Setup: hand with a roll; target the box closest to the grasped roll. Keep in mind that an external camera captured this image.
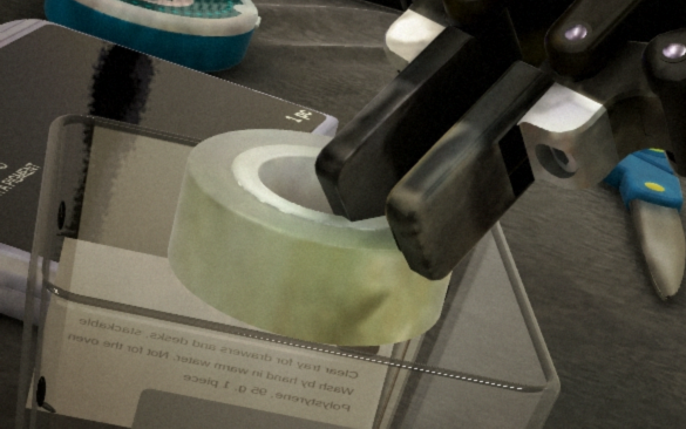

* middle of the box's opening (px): (291, 239)
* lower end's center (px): (305, 279)
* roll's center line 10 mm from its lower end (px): (316, 232)
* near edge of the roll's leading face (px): (289, 339)
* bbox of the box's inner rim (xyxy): [41, 110, 556, 390]
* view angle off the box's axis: 69 deg
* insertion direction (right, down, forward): [-0.27, 0.92, 0.30]
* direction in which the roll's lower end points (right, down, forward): [-0.24, 0.91, 0.34]
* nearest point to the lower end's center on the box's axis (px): (294, 228)
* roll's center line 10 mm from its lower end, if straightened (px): (318, 231)
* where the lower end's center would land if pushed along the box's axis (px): (301, 291)
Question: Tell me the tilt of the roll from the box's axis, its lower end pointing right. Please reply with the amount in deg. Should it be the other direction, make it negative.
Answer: +2
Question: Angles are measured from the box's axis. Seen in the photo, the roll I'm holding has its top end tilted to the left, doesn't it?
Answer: Yes
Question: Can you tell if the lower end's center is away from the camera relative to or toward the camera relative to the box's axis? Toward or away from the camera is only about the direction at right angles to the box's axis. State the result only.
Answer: toward
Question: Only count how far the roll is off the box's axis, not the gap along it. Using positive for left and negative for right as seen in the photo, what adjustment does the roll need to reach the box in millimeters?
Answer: +4.7 mm
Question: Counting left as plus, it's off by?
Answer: -4.7 mm
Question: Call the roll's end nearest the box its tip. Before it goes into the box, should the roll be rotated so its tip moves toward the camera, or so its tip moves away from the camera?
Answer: It should be rotated so its tip moves toward the camera.
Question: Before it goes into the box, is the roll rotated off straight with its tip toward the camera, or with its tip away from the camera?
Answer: It's rotated with its tip away from the camera.
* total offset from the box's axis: 25.5 mm
